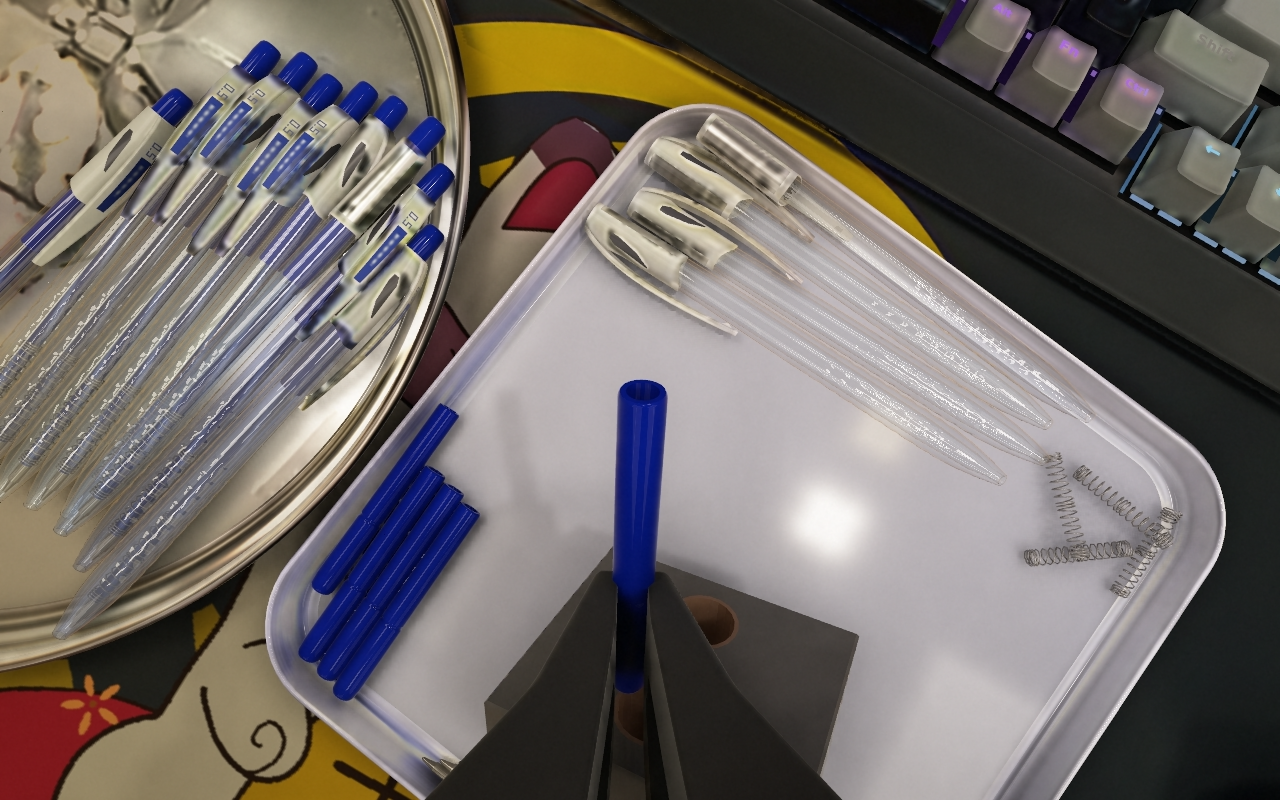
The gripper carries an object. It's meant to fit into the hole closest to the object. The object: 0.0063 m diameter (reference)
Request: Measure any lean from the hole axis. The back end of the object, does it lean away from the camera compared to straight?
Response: No
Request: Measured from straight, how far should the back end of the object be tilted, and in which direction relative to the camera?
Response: 4°, away from the camera
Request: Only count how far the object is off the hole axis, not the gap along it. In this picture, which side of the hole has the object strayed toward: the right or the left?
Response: It has strayed toward the left.
